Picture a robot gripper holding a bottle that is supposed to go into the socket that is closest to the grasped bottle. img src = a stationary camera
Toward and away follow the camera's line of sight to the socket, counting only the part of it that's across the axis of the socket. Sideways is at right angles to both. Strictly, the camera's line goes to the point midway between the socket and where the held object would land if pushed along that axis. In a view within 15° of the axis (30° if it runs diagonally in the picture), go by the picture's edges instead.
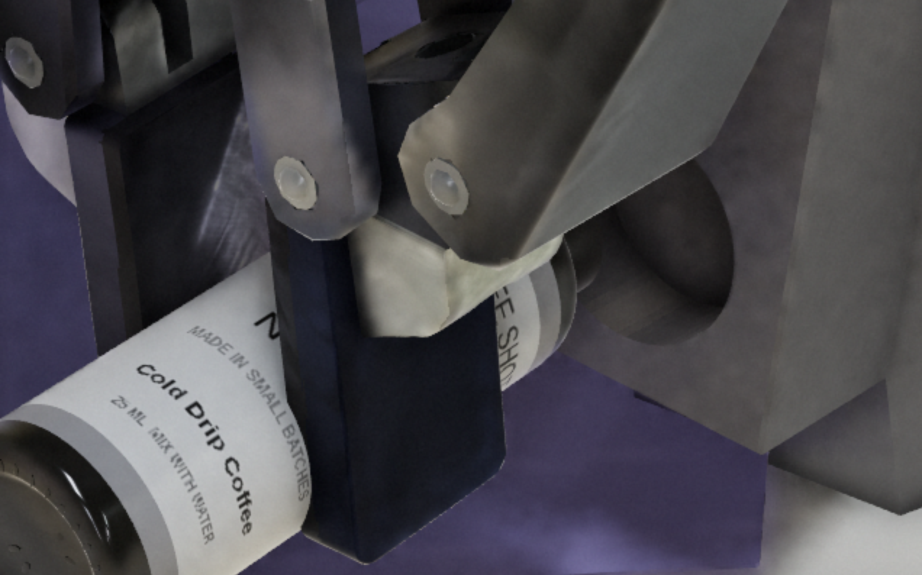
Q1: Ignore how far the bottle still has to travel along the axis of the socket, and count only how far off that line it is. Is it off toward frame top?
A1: Yes
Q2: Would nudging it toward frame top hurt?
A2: Yes
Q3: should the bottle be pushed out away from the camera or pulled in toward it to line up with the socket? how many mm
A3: pulled in toward the camera, 3 mm
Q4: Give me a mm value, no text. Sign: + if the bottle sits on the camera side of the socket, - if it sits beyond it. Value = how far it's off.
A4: -3
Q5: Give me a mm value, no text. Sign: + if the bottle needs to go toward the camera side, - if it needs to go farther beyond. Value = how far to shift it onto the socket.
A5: 3
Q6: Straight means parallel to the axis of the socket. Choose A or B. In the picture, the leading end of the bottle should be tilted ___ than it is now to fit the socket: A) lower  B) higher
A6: A
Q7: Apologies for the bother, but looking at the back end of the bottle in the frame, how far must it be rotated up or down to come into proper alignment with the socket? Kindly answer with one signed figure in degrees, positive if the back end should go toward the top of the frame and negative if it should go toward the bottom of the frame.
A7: +5°
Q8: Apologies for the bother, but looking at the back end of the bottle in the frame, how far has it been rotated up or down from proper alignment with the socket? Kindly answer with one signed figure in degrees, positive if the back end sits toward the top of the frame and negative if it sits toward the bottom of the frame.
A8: -5°
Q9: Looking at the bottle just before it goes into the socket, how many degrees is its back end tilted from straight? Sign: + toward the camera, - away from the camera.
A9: -7°
